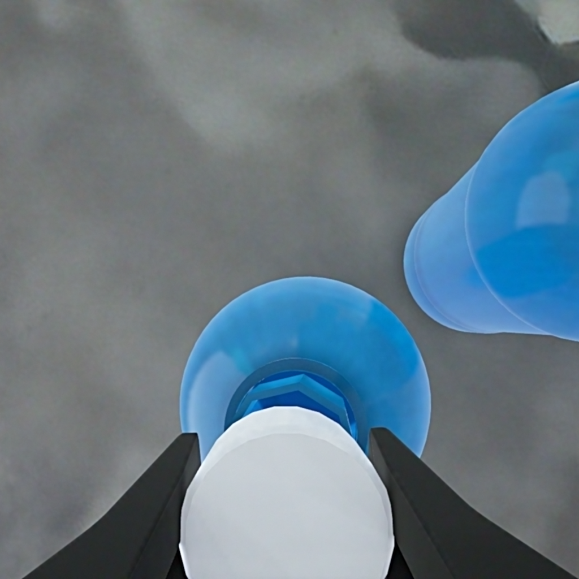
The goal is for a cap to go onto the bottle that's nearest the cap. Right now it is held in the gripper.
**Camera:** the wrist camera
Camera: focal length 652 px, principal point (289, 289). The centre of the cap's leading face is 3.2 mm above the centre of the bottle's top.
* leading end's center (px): (285, 494)
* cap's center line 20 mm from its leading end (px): (286, 527)
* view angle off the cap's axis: 13 deg
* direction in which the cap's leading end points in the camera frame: [-0.01, 0.07, 1.00]
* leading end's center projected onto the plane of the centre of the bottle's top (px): (286, 489)

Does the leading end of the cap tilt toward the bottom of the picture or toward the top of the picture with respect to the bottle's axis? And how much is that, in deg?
down, 1 deg

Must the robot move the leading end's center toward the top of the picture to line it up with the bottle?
yes

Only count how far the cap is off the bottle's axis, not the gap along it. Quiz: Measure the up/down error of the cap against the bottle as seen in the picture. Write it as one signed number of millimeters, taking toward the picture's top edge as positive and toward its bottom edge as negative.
-6.8 mm

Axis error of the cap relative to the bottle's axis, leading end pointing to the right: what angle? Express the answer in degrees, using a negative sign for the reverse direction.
-4

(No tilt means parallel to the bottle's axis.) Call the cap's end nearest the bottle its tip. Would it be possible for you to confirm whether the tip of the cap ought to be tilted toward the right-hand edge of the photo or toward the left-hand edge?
It ought to be tilted toward the right-hand edge.
